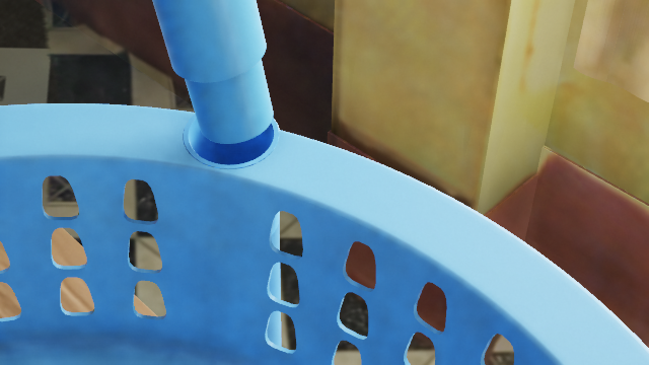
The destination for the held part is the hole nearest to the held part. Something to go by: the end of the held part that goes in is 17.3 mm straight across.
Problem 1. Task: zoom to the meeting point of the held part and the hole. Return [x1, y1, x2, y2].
[150, 0, 380, 230]
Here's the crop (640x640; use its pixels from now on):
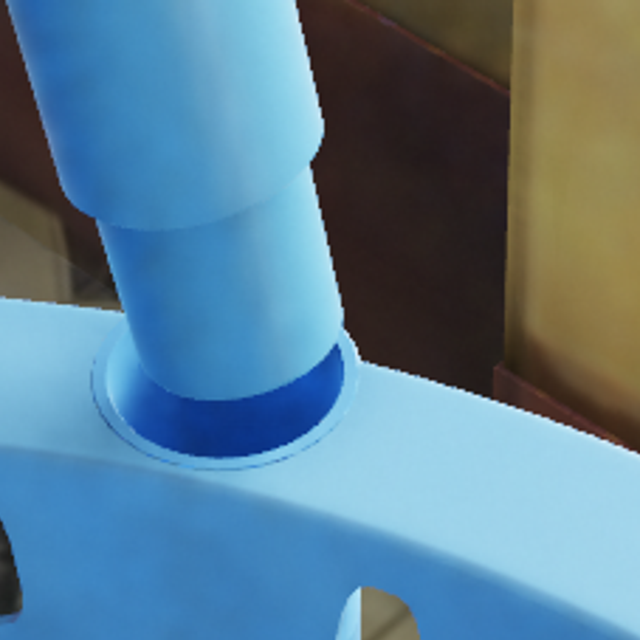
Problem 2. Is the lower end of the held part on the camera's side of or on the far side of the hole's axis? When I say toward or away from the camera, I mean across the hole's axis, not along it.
Camera's side
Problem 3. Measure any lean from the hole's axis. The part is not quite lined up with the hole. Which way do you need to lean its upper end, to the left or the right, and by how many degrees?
To the right, 10°
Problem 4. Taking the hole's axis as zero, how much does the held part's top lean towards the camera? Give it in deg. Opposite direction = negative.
-10
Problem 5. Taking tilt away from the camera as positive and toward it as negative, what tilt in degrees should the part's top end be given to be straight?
-10°
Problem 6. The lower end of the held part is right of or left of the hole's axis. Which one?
Right
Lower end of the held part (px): [242, 339]
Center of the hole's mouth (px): [225, 372]
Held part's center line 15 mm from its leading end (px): [201, 188]
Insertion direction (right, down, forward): [-0.02, 0.68, 0.73]
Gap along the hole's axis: 5.4 mm
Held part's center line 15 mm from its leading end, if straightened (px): [234, 203]
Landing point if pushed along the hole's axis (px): [244, 385]
